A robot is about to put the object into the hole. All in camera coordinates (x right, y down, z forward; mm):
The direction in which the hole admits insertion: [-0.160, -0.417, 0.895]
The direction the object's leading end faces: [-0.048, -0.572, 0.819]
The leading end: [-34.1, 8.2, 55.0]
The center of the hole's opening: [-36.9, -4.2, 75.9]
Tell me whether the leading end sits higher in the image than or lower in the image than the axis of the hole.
Lower
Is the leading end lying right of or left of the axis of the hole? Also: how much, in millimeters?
Left, 1.2 mm
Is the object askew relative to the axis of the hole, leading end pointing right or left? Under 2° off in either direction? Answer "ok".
Right
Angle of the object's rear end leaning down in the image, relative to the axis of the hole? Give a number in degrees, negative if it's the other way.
10
